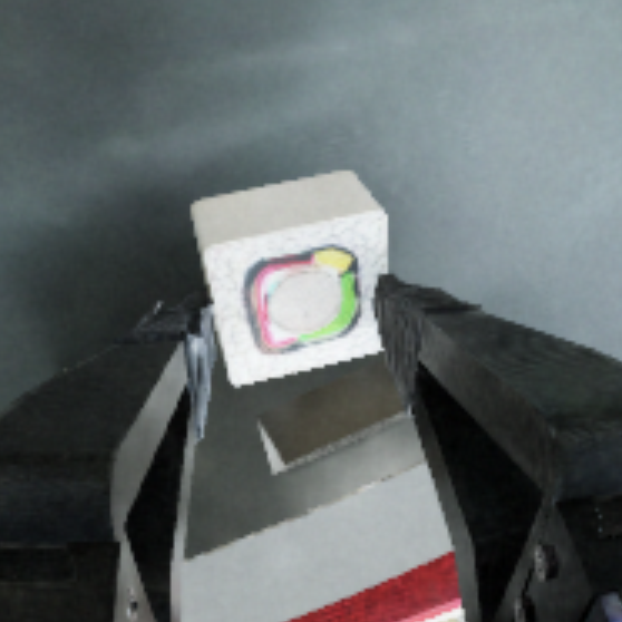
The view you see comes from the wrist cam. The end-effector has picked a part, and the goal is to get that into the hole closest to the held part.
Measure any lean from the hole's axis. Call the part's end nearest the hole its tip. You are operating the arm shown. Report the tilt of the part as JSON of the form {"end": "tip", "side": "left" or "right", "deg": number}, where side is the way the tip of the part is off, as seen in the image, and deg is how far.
{"end": "tip", "side": "left", "deg": 14}
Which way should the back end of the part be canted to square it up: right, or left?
It should be canted left.
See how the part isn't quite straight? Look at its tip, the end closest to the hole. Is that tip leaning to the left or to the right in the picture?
Left
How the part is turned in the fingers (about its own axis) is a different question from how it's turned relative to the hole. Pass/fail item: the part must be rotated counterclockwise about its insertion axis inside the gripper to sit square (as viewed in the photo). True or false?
False
